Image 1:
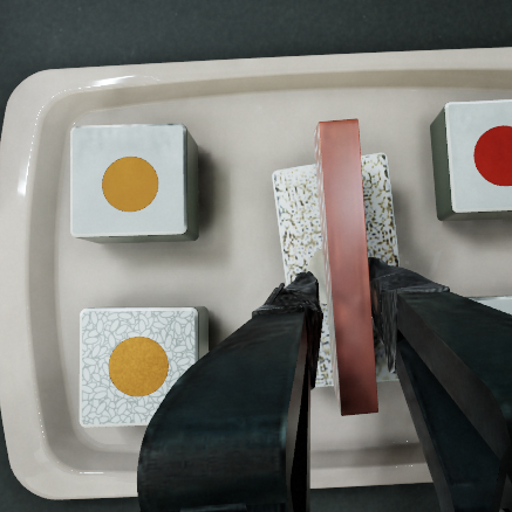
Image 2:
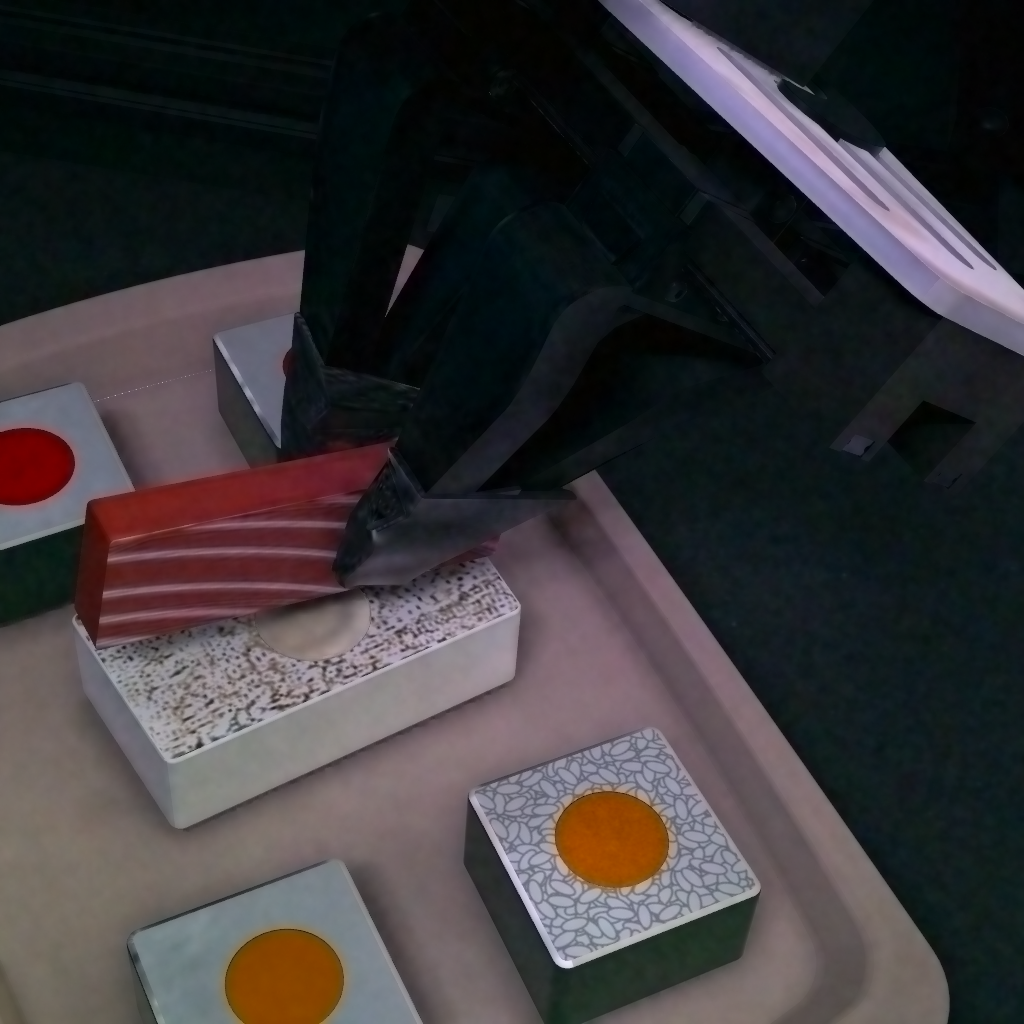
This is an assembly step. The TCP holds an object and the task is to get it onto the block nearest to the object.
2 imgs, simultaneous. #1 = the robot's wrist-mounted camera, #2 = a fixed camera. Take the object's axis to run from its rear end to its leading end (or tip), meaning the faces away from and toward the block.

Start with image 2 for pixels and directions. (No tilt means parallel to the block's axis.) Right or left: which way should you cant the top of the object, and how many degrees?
Left, 10 degrees
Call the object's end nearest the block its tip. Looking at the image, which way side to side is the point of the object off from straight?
Left
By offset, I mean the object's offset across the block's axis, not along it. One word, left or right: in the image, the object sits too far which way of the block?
left
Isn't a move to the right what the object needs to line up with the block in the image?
Yes
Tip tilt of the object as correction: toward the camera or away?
As correction, the tip should be tilted 4° away from the camera.
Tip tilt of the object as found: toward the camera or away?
As found, the tip is tilted 4° toward the camera.
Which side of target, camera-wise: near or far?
Near.
